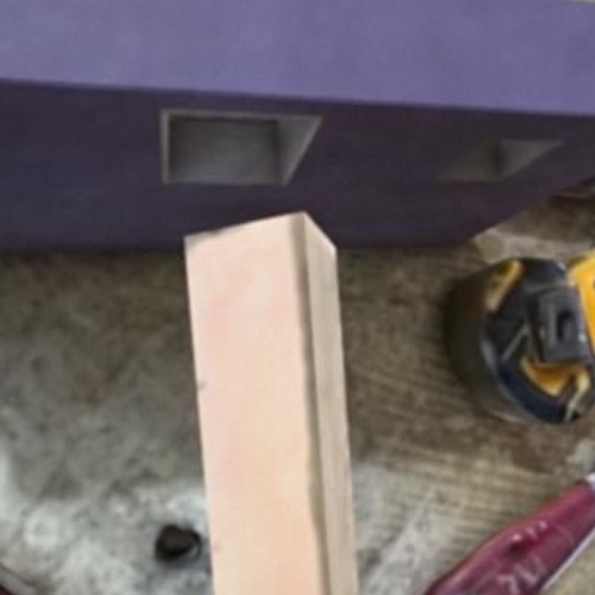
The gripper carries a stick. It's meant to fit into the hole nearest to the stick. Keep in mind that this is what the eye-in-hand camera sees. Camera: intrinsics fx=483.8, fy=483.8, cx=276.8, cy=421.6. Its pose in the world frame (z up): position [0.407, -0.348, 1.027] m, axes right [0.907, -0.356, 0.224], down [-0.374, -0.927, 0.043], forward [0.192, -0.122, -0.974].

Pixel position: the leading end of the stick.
(265, 242)
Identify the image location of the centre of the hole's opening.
(234, 153)
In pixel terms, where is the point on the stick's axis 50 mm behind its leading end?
(281, 463)
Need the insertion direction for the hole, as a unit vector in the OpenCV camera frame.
[-0.08, -1.00, -0.06]
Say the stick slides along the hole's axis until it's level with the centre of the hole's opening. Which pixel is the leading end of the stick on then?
(256, 129)
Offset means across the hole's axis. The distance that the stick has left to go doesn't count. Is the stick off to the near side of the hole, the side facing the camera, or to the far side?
near
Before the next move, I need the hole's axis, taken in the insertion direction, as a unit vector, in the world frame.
[0.29, 0.96, 0.00]
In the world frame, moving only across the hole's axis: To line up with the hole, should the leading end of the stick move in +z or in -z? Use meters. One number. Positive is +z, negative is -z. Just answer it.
-0.0109
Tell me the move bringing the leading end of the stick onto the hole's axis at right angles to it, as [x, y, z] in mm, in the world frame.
[-3.3, 1.0, -10.9]
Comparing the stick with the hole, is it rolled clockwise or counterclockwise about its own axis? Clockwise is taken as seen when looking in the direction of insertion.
Counterclockwise
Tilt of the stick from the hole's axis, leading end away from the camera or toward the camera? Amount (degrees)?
0°
